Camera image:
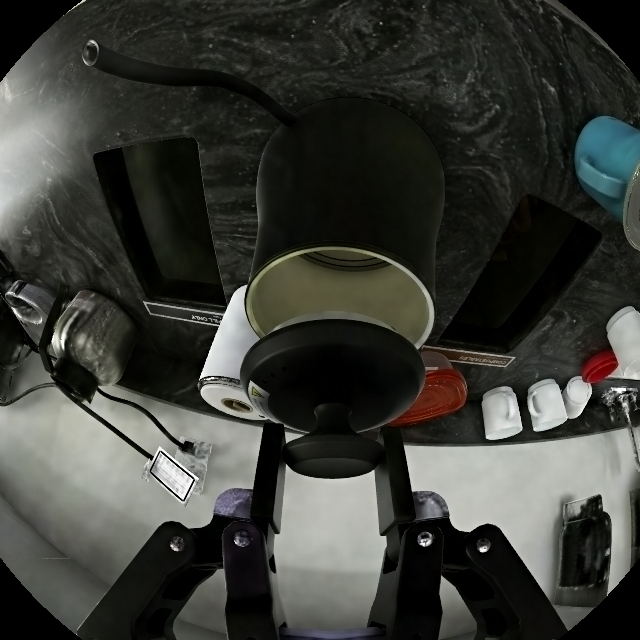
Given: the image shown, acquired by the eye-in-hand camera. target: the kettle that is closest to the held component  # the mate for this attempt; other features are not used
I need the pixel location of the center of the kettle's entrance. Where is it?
(338, 325)
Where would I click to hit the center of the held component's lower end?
(332, 367)
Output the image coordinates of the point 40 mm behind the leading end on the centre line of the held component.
(332, 450)
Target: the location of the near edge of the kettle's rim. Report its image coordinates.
(346, 250)
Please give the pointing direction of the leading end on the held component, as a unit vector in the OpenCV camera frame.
[0.02, -0.68, 0.73]
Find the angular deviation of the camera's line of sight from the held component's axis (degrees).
53 degrees
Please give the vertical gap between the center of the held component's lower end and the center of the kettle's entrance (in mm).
9.1 mm
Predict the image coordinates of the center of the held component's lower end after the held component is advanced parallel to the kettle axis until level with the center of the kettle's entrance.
(334, 350)
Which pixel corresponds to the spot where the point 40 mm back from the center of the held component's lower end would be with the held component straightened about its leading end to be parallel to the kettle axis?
(322, 453)
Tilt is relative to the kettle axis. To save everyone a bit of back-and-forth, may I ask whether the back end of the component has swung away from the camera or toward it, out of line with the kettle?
Toward
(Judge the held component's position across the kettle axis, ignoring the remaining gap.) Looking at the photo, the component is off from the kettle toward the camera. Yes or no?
No
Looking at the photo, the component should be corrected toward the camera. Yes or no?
Yes
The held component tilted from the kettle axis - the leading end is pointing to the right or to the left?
Left
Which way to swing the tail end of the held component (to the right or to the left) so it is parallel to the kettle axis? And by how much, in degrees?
Left, 5 degrees
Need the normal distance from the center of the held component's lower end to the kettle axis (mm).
19.4 mm
